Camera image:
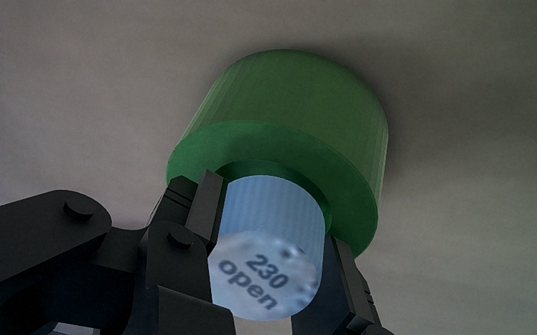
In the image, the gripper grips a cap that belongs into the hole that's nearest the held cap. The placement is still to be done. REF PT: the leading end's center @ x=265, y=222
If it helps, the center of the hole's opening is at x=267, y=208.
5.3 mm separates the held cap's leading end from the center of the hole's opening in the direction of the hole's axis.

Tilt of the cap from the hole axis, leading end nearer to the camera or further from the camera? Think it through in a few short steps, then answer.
Leading end at x=265, y=222
20 mm back along its center line: x=256, y=272
If it were straight, that would be at x=246, y=279
The difference has a component of 8.9 px nearer to the camera
At about 2.16 px/mm, that's 8.9 / 2.16 = 4.1 mm
Its rear end leans asin(4.1 / 20) = 12° that way, so its leading end points further from the camera
Answer: further
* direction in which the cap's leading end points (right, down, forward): [0.11, -0.54, 0.84]
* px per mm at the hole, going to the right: 3.4
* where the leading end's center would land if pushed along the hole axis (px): x=270, y=209
